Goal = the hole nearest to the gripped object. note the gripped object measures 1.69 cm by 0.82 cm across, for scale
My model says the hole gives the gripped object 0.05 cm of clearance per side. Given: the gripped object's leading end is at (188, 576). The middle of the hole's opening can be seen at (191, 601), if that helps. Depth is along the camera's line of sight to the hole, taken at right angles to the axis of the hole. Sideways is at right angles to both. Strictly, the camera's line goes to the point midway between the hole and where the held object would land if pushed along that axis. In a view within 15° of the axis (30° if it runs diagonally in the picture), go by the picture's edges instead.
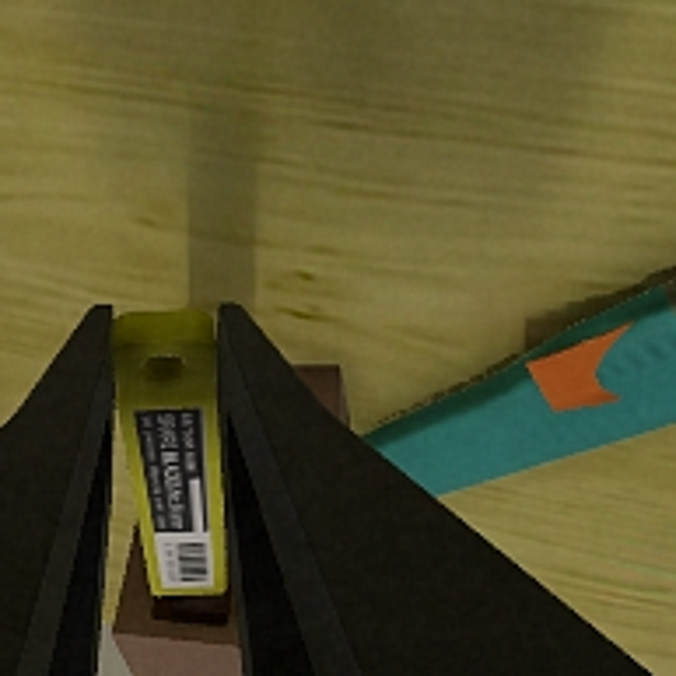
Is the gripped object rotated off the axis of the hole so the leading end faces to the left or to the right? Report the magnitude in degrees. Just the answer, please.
5° left

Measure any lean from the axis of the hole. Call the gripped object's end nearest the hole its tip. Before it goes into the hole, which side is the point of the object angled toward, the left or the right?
It's angled toward the left.

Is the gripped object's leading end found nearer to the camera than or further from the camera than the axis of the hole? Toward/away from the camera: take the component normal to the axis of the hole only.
further

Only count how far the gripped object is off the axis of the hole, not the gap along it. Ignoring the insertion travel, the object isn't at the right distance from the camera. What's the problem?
It's too far from the camera.

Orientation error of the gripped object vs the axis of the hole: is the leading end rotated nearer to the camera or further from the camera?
further

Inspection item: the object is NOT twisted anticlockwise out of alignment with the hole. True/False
False
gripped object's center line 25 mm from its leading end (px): (184, 535)
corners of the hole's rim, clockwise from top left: (157, 577), (232, 583), (228, 627), (149, 619)
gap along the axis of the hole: 3 mm
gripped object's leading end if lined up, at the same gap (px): (189, 595)
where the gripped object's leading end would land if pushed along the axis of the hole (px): (190, 582)
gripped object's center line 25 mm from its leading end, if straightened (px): (163, 513)
